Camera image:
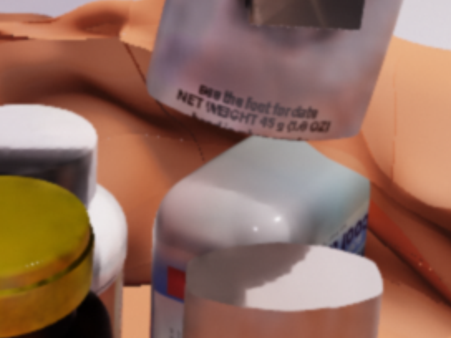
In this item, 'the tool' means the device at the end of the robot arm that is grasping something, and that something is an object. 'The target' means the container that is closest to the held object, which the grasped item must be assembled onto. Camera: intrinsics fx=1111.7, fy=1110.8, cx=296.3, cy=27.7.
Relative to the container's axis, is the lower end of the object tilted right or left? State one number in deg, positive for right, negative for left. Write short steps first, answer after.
Lower end at (254, 98)
10 mm back along its center line: (265, 58)
If it were straight, that would be at (257, 55)
The difference has a component of 8.9 px right
At about 4.8 px/mm, that's 8.9 / 4.8 = 1.9 mm
Its top leans asin(1.9 / 10) = 11° that way, so its lower end points left
Answer: -11

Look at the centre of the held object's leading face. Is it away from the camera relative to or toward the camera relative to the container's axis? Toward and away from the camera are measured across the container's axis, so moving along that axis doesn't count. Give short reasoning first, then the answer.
Lower end at (254, 98), container at (284, 274)
Gap along the axis ≈ 30.6 mm
Pushed straight on, it lands at (245, 224)
Its miss has a component of 47.1 px away from the camera
Scale that way ≈ 2.53 px/mm
Offset = 47.1 / 2.53 = 18.6 mm
Answer: away

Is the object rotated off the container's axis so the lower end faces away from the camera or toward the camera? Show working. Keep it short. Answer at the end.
If it were straight, the object would be seen about 65° from end-on
It's seen about 61° from end-on
Its top leans 65 - 61 = 4° toward the camera, so its lower end points away from the camera
Answer: away
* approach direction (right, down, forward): [-0.08, 0.93, 0.36]
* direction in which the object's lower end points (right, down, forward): [-0.26, 0.87, 0.42]
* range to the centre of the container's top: 23.5 cm
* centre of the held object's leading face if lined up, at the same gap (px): (295, 141)
